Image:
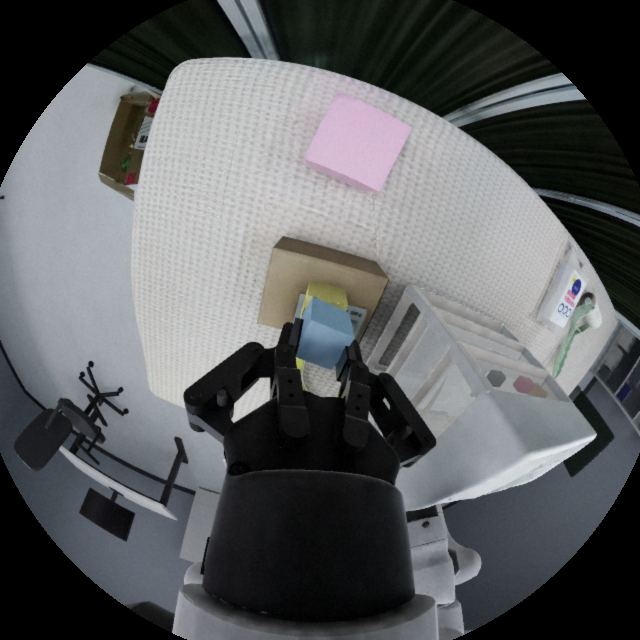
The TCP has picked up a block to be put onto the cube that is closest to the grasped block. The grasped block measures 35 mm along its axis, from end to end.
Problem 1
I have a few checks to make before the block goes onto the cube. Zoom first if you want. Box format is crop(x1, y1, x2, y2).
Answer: crop(260, 270, 360, 370)
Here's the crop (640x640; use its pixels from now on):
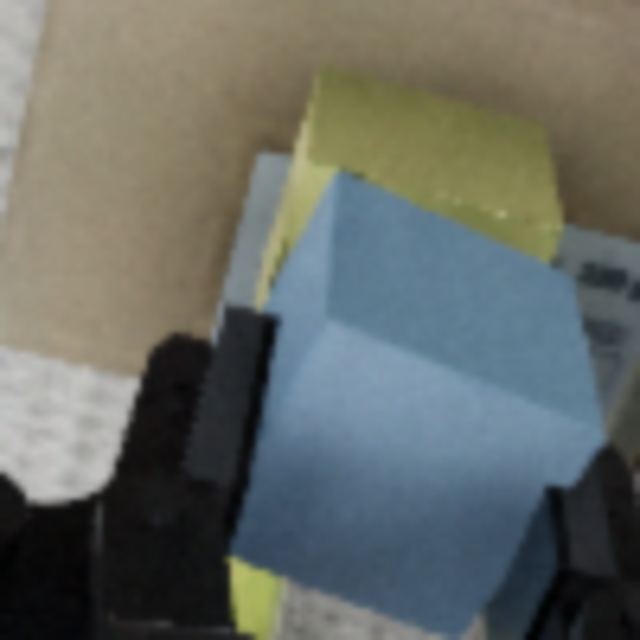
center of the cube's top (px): (397, 307)
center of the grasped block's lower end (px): (395, 325)
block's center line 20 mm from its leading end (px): (397, 415)
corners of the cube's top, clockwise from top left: (305, 158), (565, 229), (480, 441), (238, 381)
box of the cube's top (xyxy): [238, 158, 565, 441]
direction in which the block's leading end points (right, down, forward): [0.00, -0.52, 0.85]
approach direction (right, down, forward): [0.00, -0.50, 0.86]
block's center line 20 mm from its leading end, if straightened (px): (396, 411)
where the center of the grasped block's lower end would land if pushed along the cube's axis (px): (395, 293)

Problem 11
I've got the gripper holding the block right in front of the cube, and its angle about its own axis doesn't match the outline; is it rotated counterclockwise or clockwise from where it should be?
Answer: It's rotated 10° clockwise from where it should be.

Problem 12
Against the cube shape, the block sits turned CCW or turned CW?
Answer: CW

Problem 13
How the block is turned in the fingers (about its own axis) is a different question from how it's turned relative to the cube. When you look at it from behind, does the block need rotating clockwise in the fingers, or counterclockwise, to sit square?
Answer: counterclockwise

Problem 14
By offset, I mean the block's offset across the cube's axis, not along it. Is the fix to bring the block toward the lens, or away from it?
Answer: Away from the lens, 2.2 mm.

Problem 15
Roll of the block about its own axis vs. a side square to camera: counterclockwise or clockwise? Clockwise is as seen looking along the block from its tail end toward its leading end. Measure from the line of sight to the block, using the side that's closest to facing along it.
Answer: clockwise

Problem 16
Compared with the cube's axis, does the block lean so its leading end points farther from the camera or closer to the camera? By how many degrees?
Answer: 1 degree closer

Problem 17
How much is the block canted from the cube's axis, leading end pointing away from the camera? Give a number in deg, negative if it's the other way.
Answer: -1
